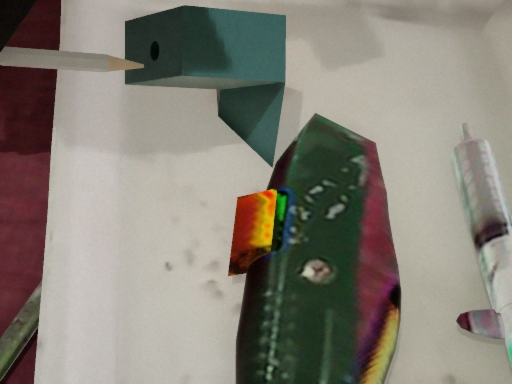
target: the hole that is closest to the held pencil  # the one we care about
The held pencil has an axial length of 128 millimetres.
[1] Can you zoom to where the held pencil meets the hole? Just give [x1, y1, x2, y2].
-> [50, 0, 180, 130]
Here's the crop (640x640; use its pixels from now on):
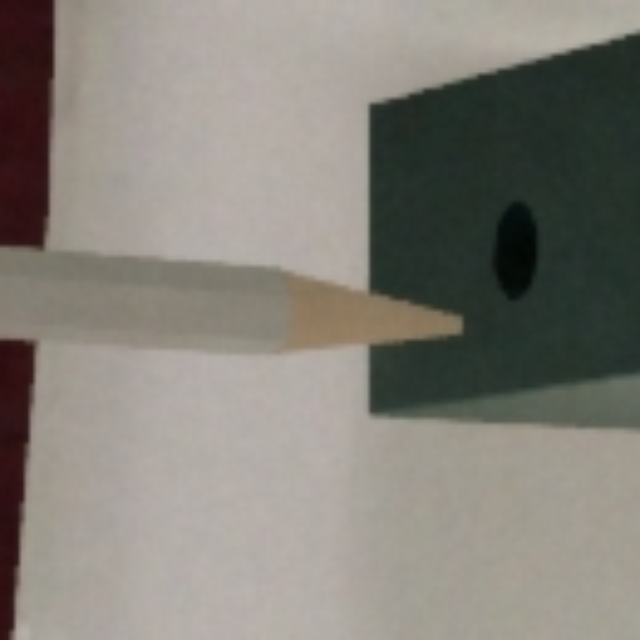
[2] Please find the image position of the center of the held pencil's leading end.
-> x=459, y=325
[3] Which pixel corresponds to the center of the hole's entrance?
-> x=515, y=250
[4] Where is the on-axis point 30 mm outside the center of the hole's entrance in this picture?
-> x=111, y=221
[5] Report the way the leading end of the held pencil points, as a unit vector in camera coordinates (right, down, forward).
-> [0.85, 0.00, 0.52]
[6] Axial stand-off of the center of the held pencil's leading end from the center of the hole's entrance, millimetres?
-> 2.5 mm
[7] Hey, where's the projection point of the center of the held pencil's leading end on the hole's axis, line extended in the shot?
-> x=482, y=248
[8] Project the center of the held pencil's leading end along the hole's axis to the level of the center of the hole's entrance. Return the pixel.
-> x=492, y=327
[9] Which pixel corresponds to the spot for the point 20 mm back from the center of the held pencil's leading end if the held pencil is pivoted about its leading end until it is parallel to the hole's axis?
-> x=194, y=308
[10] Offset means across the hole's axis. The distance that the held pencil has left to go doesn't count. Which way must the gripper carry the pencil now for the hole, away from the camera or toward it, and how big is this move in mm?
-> Toward the camera, 3.0 mm.
